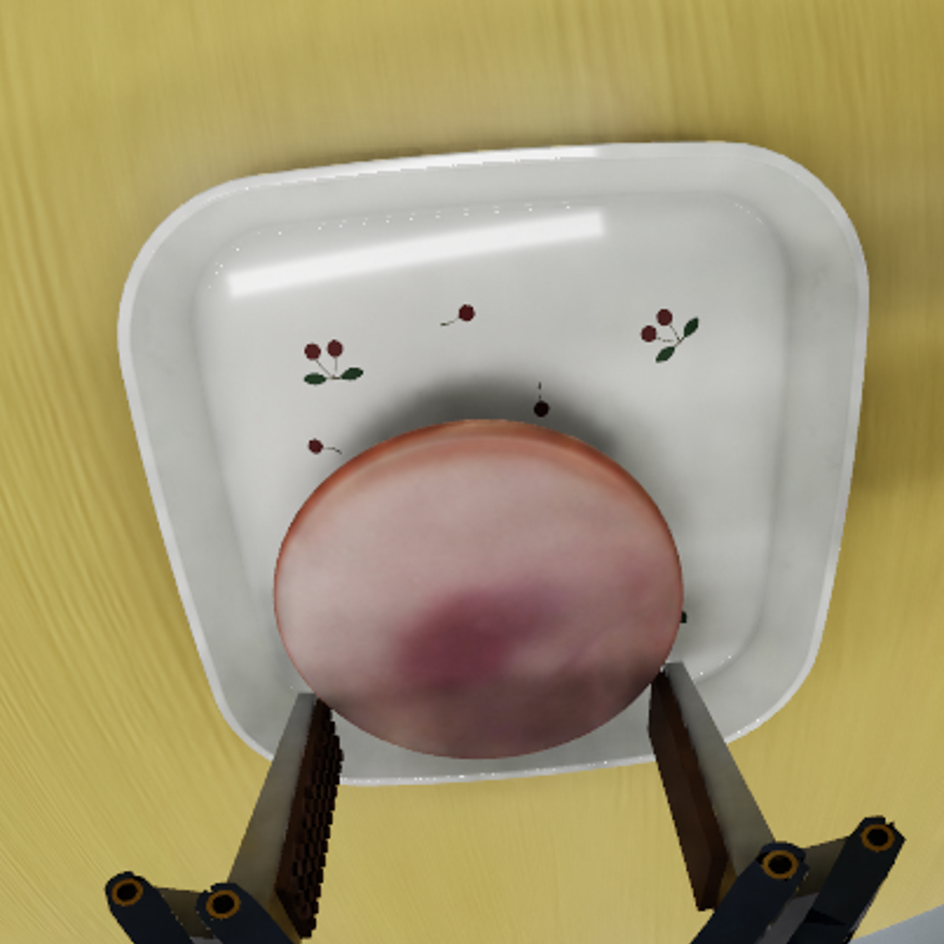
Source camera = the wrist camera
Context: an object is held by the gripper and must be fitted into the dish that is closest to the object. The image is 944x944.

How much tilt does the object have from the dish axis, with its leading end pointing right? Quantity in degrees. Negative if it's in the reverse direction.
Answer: 0.9
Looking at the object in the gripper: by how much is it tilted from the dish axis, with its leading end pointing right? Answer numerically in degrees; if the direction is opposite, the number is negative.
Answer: 0.9
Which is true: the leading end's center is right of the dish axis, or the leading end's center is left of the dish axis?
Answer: Left
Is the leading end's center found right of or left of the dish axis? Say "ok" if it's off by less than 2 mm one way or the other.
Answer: Left
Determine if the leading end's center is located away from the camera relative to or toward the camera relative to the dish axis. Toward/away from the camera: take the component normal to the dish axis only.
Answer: Away
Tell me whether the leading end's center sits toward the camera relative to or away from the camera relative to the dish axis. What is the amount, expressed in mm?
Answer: Away, 14 mm
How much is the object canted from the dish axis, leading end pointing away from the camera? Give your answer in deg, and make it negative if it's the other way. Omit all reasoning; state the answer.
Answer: 0.0
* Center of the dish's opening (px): (517, 535)
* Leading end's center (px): (481, 610)
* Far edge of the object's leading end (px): (500, 749)
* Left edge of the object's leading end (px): (281, 626)
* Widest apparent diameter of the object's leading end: 405 px
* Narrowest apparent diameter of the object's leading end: 330 px
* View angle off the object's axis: 36.4 degrees
